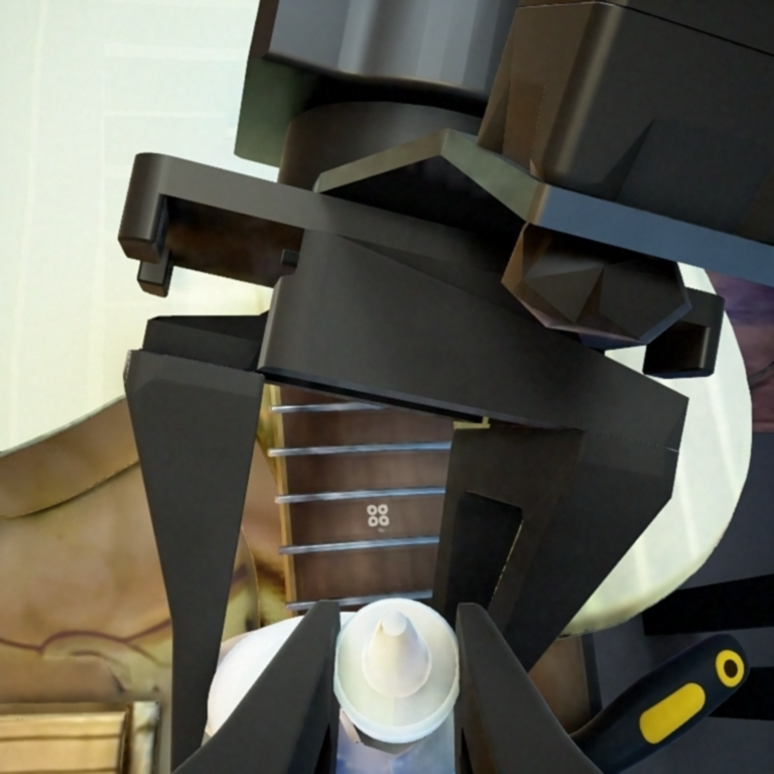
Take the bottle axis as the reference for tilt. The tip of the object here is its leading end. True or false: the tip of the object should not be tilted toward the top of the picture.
False
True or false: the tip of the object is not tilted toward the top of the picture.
True
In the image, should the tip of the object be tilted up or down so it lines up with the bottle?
up
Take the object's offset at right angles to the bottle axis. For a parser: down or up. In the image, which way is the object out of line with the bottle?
up
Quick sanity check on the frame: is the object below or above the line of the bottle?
Above
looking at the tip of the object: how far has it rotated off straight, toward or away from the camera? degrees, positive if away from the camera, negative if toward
+17°
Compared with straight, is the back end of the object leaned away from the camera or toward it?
Toward the camera
